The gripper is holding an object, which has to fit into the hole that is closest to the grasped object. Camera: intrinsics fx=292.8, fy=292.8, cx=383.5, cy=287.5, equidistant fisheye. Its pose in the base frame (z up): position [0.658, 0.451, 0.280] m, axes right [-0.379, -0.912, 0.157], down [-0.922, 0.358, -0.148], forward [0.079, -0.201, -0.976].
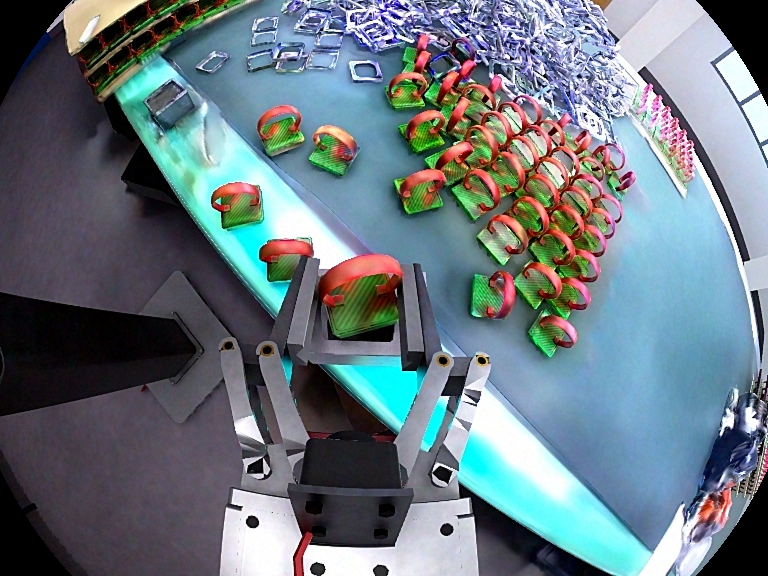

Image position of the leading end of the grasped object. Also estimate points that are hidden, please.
x=359, y=302

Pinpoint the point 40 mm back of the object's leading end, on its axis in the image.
x=362, y=272

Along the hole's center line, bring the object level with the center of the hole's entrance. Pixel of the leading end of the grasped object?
x=360, y=305

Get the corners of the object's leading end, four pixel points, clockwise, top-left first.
x=319, y=282, x=382, y=267, x=402, y=322, x=334, y=340

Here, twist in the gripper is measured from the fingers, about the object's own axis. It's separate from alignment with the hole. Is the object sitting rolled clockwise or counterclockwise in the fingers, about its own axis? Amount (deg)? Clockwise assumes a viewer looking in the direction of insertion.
Counterclockwise, 19°

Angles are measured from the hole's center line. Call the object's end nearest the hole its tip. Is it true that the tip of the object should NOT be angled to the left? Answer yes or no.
yes

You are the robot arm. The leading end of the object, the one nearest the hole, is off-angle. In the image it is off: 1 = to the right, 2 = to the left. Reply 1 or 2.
2

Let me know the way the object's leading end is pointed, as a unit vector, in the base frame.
[-0.29, 0.07, -0.95]

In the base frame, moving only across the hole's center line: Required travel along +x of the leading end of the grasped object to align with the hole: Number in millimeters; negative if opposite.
-3

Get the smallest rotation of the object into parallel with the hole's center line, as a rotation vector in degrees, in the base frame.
[-4, 0, 1]

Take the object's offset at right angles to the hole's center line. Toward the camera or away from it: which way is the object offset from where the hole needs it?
Away

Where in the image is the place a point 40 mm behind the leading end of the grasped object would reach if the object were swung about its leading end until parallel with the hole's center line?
x=356, y=274

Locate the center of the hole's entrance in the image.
x=359, y=309

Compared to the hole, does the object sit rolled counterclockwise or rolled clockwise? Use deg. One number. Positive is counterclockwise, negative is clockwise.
19

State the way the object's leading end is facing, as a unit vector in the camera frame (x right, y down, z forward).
[-0.11, 0.43, 0.89]

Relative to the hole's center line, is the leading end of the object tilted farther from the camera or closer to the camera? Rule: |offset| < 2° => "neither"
neither
